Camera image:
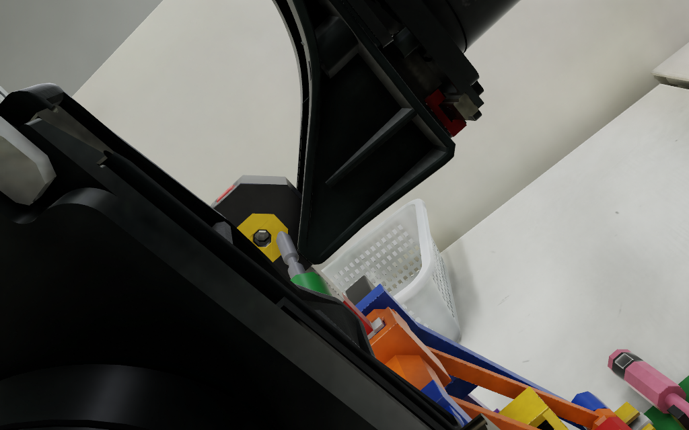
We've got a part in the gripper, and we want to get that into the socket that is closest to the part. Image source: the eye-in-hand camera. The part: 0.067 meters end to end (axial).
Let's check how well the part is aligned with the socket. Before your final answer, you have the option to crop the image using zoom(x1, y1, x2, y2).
zoom(230, 170, 330, 270)
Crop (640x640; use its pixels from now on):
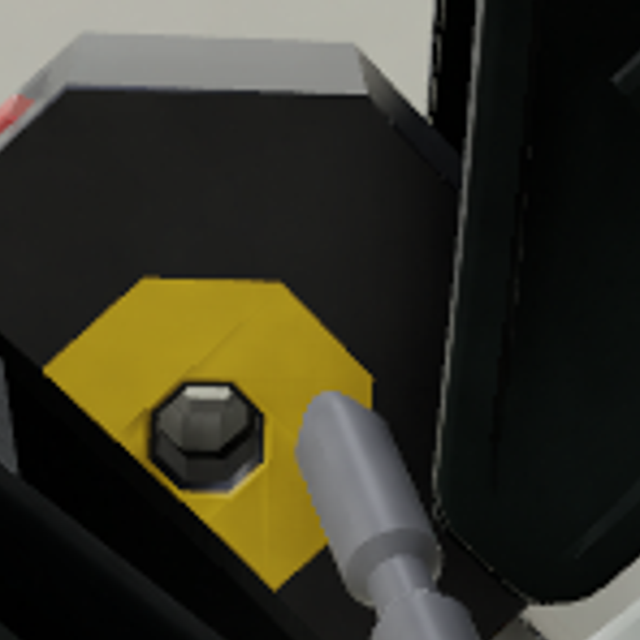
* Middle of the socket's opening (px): (207, 437)
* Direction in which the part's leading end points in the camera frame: [-0.33, -0.56, 0.76]
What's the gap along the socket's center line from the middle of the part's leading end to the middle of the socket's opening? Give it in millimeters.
Hard to tell when looking along the axis: about 3 to 29 mm. A look from the side would help.
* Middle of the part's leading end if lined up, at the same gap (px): (207, 511)
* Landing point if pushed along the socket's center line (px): (317, 342)
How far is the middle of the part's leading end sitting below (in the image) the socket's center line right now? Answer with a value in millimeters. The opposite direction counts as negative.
-6
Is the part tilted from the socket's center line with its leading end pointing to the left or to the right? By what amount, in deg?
Left, 11.8°
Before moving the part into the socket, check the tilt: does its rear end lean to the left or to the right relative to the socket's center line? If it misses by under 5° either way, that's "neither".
Right
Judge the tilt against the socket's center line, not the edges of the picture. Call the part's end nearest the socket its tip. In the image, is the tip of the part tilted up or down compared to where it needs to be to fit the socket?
up
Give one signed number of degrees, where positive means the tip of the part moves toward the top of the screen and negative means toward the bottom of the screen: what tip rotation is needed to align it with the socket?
-24.0
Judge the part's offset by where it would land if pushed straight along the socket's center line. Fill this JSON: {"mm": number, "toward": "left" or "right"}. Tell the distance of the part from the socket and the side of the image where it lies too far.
{"mm": 8, "toward": "right"}
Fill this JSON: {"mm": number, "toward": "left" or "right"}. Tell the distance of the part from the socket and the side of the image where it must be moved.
{"mm": 8, "toward": "left"}
